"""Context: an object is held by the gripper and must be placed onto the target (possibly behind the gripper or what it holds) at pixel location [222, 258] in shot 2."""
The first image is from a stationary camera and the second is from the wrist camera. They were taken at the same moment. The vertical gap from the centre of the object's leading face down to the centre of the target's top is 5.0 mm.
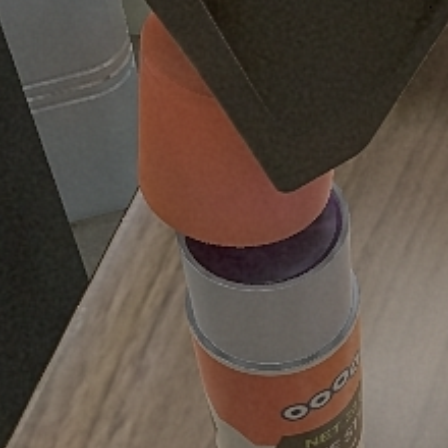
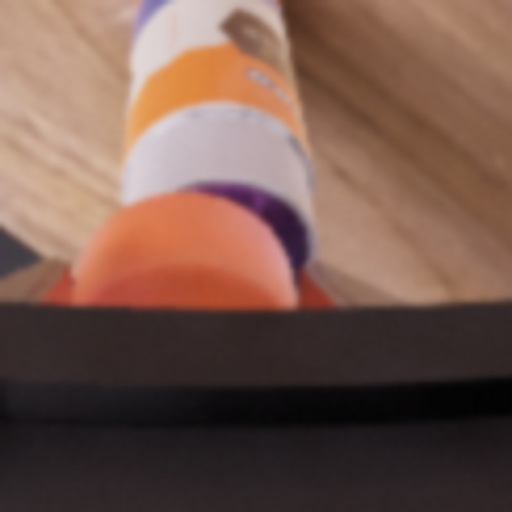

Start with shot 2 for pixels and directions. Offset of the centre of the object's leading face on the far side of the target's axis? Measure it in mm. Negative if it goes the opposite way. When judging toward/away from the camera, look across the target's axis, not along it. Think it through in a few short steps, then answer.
Shot 2: leading end at [183, 289], target at [222, 258]
Shot 1: leading end at [234, 175], target at [261, 219]
Let g be the gap along the axis, d the offset away from shot 2's camera, and s the offset to the right in shot 2
s ≈ -5.1 mm
In shot 2 it looks 3.8 mm out along the axis: 0.53 g + 0.85 d + 0.02 s = 3.8
In shot 1 it looks 6.6 mm out along the axis: 0.63 g - 0.25 d - 0.73 s = 6.6
Solving: g = 5.1 mm, d = 1.4 mm
Final answer: 1.4

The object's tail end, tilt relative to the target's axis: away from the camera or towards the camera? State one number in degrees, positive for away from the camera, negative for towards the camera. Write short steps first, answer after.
If it were straight, the object would be seen about 33° from end-on
It's seen about 23° from end-on
Its tail end leans 33 - 23 = 10° towards the camera, so its leading end points away from the camera
Final answer: -10

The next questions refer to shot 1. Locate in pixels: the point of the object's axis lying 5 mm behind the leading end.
[236, 149]

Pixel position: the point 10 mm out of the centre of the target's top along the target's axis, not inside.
[255, 172]

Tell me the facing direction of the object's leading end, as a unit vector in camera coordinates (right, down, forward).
[-0.01, 0.71, 0.71]

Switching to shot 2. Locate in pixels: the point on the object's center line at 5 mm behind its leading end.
[183, 304]

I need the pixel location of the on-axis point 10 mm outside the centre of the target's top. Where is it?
[225, 299]

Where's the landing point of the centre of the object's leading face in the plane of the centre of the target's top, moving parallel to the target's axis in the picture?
[183, 268]

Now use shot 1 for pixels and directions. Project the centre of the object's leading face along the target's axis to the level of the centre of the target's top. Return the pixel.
[237, 198]
